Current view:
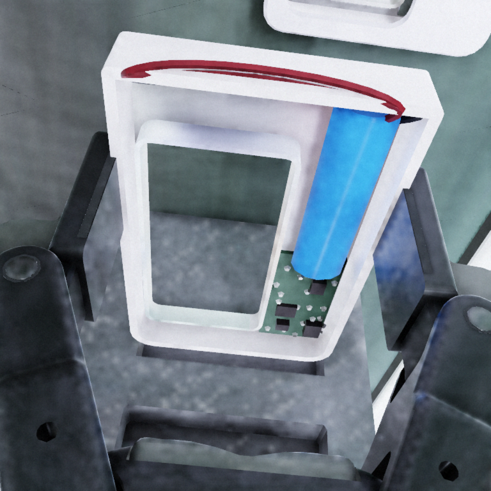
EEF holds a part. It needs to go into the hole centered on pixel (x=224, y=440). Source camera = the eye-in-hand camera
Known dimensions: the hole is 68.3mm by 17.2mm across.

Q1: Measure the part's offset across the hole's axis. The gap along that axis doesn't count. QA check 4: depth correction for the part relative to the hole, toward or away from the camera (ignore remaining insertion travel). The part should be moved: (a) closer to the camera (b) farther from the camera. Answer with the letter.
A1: a

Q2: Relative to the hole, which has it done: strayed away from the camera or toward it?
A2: away
